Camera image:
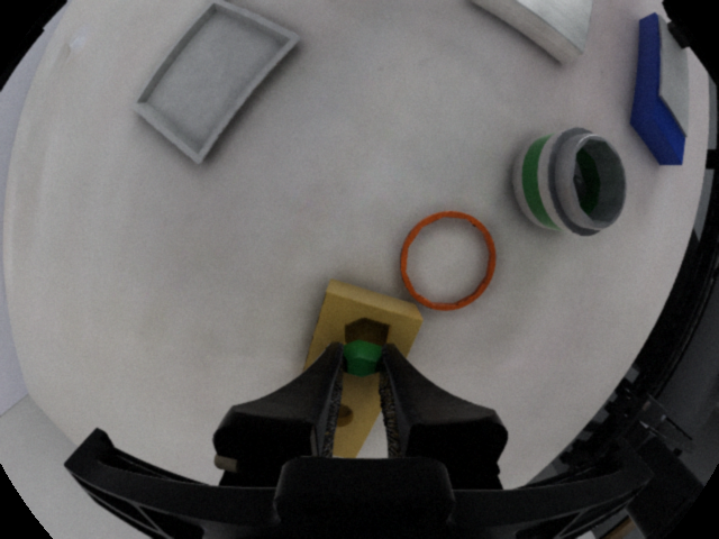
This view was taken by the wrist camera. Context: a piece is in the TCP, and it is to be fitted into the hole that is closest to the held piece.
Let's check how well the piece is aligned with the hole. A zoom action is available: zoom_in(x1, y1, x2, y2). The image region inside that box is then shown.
zoom_in(330, 280, 450, 400)
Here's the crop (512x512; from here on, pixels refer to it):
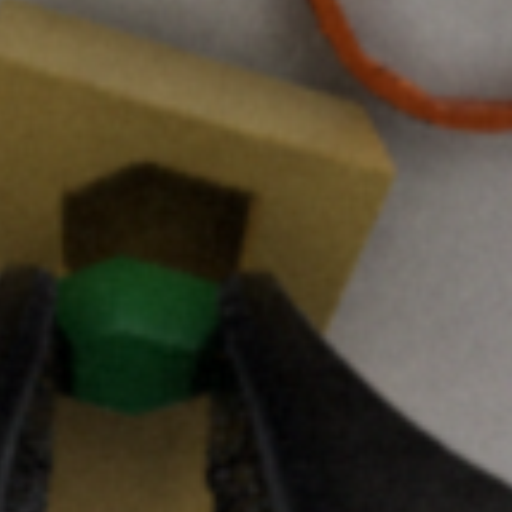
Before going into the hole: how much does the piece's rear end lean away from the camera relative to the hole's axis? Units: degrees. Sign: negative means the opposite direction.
-1
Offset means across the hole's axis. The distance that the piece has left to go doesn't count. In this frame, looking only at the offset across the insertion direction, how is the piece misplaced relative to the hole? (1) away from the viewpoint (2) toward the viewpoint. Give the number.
1
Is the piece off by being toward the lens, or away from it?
Away from the lens, 5.6 mm.
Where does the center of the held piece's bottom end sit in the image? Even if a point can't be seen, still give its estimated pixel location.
[132, 310]
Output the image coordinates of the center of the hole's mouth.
[153, 249]
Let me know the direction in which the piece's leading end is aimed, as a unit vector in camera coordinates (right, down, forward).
[0.01, -0.22, 0.97]
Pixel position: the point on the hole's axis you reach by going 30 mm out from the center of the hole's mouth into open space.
[159, 407]
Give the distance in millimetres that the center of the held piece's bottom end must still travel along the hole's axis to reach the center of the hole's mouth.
3.7 mm
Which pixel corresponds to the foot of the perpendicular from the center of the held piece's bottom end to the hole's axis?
[154, 265]
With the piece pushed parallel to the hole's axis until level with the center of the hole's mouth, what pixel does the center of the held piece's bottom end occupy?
[132, 294]
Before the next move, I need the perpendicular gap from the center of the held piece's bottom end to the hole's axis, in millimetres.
6.1
